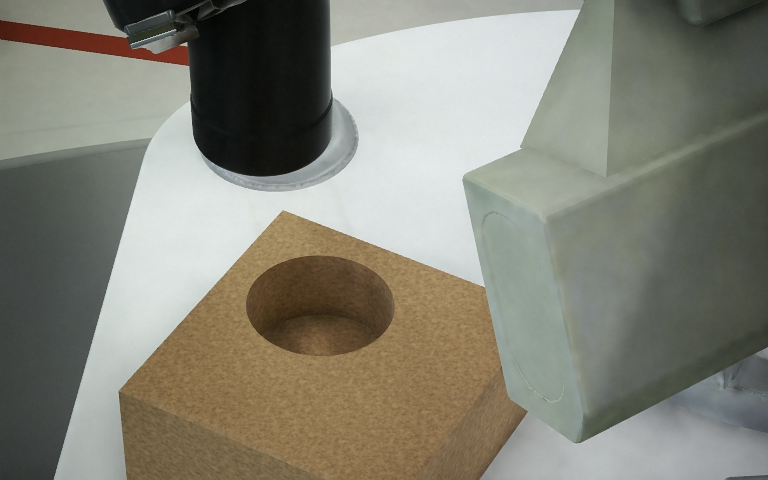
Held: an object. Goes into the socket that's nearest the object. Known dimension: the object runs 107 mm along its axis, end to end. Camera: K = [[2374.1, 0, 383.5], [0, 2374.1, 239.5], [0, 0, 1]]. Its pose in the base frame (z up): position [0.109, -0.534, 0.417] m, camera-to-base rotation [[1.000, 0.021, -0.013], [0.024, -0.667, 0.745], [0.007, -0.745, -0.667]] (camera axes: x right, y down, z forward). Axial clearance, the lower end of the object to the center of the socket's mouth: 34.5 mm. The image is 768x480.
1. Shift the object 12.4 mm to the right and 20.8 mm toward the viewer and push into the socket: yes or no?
Yes. It's already straight, so go ahead.
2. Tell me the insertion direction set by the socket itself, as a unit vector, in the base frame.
[0.00, 0.00, -1.00]
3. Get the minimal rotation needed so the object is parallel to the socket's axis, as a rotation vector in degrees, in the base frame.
[0, 0, 0]
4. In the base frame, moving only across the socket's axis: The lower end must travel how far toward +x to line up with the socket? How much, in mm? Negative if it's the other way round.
13.8
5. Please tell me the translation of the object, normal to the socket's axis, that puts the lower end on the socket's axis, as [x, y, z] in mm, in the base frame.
[13.8, -19.9, 0.0]
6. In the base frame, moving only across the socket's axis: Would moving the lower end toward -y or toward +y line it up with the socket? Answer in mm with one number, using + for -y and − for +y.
19.9
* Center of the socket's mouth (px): (320, 304)
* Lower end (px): (263, 136)
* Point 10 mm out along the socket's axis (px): (319, 273)
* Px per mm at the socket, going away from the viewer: 2.9
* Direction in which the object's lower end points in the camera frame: [0.00, 0.74, 0.67]
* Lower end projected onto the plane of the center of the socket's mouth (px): (266, 246)
